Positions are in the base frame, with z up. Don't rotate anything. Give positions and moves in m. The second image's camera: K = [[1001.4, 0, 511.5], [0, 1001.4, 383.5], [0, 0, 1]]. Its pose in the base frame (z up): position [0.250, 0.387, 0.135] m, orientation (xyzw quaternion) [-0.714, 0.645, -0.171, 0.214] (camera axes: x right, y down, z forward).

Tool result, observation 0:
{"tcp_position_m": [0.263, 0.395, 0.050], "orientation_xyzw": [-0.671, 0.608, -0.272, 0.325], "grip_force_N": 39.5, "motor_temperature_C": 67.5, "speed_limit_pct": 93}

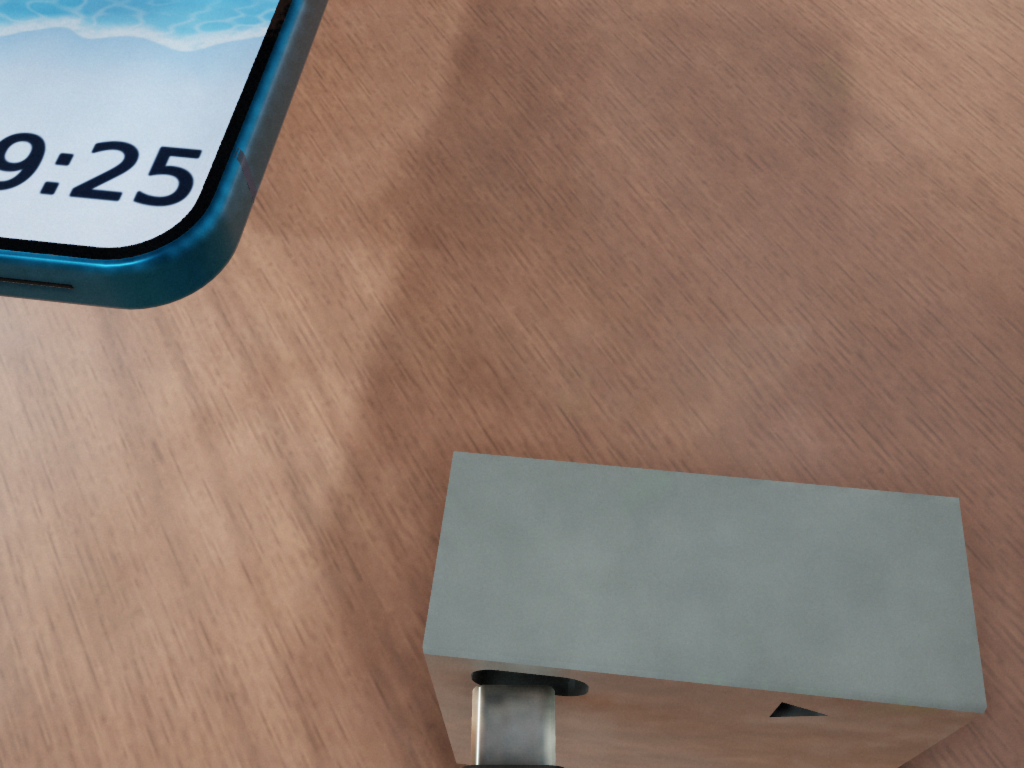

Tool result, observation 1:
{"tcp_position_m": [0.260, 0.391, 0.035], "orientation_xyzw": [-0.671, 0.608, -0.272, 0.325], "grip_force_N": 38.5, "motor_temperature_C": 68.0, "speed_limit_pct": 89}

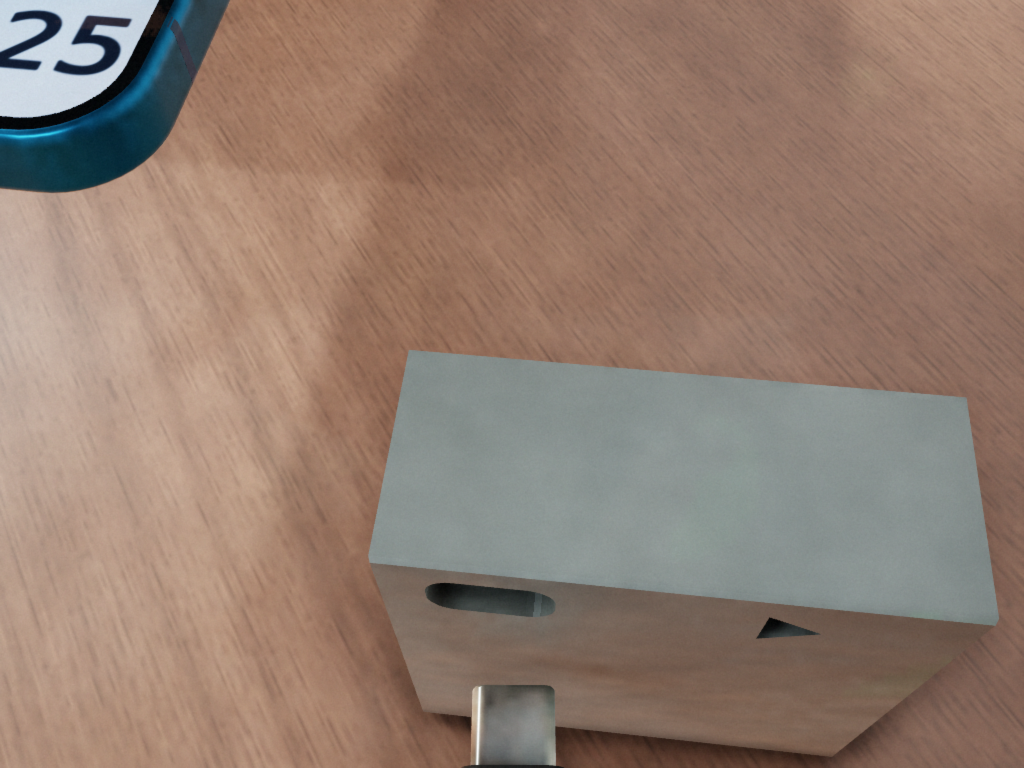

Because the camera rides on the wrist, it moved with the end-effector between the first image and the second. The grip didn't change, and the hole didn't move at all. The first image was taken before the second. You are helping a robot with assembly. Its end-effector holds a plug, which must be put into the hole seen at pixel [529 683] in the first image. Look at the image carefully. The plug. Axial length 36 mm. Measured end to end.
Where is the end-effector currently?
[0.260, 0.391, 0.035]
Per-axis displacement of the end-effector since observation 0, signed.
[-0.003, -0.004, -0.015]
